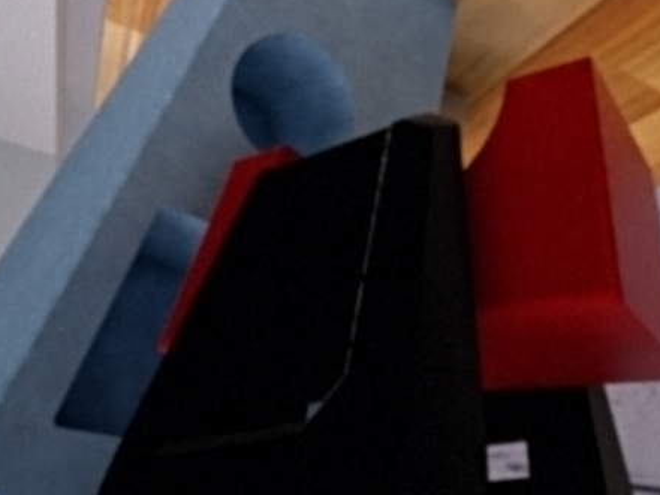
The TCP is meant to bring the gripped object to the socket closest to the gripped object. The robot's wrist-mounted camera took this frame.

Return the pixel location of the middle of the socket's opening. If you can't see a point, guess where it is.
(209, 330)

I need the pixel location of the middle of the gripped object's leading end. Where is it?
(270, 278)

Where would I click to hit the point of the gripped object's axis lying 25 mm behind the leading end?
(397, 257)

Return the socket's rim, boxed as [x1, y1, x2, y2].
[49, 203, 314, 460]

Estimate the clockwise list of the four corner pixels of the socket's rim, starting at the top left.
(161, 203), (314, 268), (259, 460), (49, 425)

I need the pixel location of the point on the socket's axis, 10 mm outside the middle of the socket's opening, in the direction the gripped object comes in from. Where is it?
(242, 327)

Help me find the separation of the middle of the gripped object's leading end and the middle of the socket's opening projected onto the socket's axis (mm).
11

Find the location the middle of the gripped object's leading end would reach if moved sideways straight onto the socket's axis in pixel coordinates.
(245, 326)

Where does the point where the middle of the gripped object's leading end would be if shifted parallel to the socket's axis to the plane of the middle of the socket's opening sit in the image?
(234, 285)

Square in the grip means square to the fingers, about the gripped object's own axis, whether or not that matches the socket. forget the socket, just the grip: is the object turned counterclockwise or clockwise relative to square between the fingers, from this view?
clockwise

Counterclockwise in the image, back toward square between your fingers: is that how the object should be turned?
Yes

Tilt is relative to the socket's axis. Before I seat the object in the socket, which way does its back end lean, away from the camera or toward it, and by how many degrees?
Away from the camera, by 12 degrees.

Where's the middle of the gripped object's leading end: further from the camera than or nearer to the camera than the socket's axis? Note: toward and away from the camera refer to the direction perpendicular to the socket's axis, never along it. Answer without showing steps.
Further

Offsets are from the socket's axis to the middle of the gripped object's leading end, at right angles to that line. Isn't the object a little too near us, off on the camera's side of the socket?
No

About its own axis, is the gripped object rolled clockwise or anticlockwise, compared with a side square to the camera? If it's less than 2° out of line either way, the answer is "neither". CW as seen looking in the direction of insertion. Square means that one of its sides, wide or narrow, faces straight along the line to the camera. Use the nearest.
Clockwise

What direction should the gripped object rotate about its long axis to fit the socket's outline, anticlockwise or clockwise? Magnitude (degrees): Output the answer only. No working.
1° anticlockwise

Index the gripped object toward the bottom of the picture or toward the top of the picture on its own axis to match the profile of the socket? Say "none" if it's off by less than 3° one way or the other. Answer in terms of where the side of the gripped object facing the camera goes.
none
